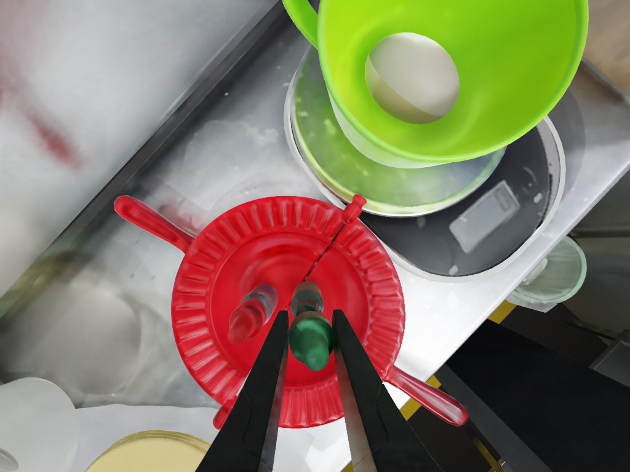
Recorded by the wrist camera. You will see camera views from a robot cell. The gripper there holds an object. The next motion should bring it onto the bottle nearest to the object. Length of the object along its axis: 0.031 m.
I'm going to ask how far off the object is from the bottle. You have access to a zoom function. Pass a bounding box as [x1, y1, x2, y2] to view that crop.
[240, 270, 380, 410]
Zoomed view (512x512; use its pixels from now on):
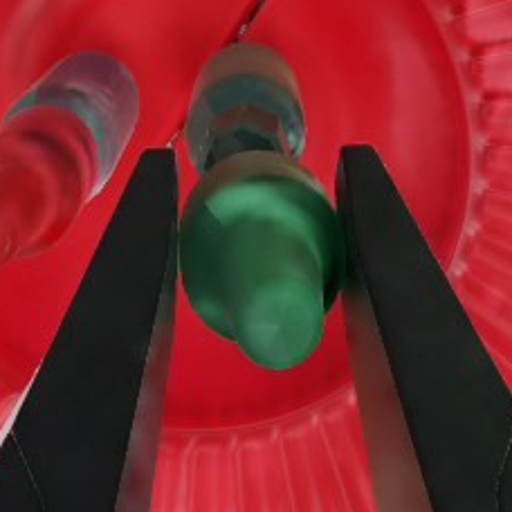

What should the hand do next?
Tilt the object's tail end 3° left and 5° to the far side, pivoting on its leading end. Shift the object 3 mm left and 3 mm to the far side. Then guide it straight on.
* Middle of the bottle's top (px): (241, 167)
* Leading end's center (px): (256, 226)
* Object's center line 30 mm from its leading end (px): (264, 319)
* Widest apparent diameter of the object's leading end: 160 px
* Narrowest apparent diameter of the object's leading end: 151 px
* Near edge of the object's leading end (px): (266, 147)
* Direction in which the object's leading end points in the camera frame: [-0.05, 0.09, 0.99]
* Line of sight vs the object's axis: 17°
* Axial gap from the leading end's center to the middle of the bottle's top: 31 mm
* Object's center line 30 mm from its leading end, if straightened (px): (243, 345)
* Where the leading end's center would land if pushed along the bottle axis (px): (263, 153)
